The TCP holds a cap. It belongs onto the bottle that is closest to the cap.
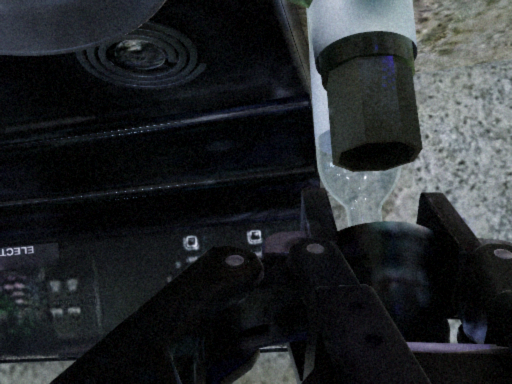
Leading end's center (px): [380, 243]
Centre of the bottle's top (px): [376, 156]
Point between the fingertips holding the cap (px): [370, 217]
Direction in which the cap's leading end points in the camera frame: [0.02, -0.89, 0.46]
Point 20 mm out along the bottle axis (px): [383, 224]
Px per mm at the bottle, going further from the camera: 1.2
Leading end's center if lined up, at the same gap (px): [384, 238]
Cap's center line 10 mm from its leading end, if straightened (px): [384, 278]
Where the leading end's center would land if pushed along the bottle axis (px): [372, 164]
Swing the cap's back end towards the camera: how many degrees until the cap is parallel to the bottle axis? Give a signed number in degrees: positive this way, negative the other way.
-10
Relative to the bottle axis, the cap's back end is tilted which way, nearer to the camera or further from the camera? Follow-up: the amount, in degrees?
Nearer, 10 degrees
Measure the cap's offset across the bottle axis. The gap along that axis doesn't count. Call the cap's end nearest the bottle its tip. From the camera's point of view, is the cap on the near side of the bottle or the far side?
The far side.
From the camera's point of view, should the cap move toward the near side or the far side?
Toward the near side.
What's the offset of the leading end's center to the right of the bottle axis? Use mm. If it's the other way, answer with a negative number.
-1.4
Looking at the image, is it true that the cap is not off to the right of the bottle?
Yes
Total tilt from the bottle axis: 10 degrees
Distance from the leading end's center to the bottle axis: 6.2 mm
